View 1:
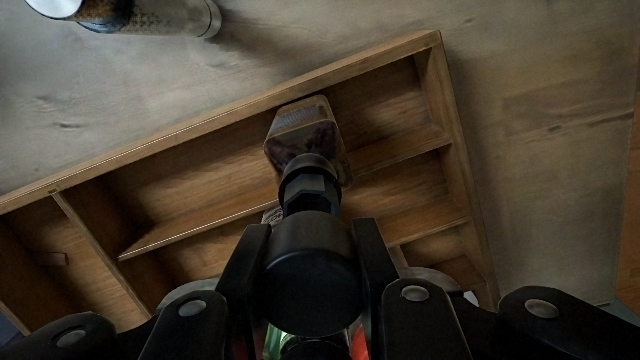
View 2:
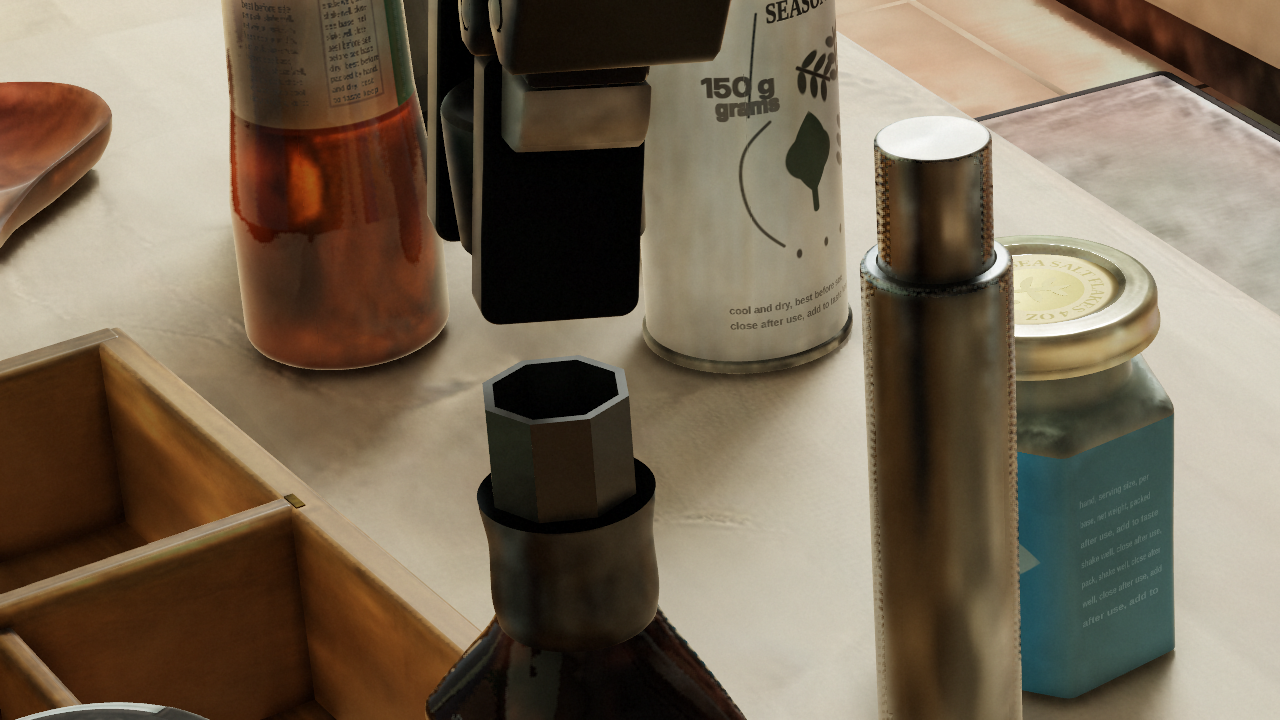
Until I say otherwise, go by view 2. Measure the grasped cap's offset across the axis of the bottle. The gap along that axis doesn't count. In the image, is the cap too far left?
No
